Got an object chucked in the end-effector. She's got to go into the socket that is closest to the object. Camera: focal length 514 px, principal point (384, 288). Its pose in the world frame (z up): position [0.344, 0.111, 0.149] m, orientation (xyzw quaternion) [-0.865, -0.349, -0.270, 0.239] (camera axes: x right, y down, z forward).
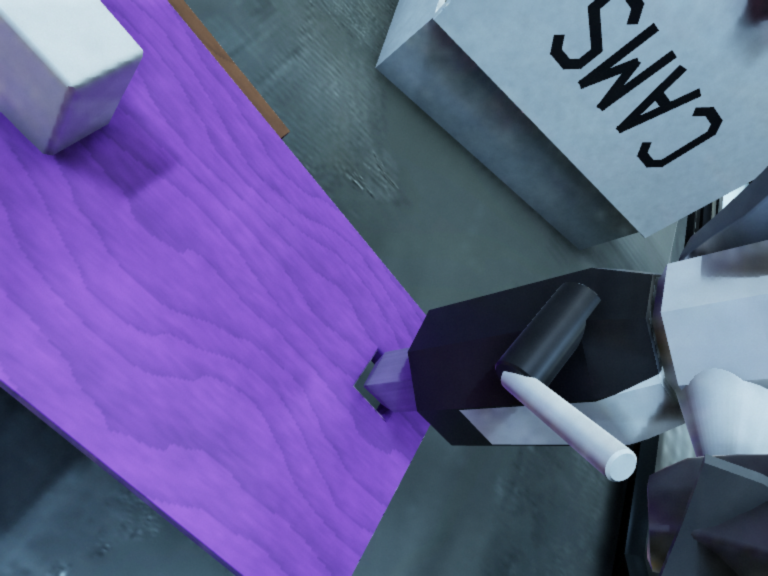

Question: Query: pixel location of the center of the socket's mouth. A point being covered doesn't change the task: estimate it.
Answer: (382, 383)

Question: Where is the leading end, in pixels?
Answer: (378, 383)

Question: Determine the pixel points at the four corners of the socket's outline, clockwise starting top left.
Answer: (378, 348), (407, 381), (385, 419), (354, 385)

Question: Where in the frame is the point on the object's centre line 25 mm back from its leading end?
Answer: (460, 372)

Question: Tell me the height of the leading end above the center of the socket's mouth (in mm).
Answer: 1.1 mm

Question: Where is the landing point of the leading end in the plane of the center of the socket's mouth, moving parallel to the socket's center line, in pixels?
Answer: (376, 383)

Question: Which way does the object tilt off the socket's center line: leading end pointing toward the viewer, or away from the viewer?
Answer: Toward

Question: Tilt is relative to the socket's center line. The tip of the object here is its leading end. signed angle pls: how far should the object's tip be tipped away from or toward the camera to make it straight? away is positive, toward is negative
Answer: +2°

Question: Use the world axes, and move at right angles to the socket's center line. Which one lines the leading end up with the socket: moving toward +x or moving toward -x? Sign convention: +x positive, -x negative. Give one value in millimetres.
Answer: 1.4

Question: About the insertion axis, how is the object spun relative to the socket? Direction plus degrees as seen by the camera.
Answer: CCW 4°

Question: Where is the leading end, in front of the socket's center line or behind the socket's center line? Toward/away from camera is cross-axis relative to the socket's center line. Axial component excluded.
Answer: In front

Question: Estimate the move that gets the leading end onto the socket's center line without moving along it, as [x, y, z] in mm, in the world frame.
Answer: [1.4, 1.3, 0.0]

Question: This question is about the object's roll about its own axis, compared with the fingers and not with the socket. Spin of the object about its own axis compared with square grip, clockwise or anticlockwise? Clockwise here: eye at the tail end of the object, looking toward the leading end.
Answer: Anticlockwise

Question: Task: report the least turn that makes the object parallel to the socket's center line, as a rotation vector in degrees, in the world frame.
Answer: [1, -1, 0]
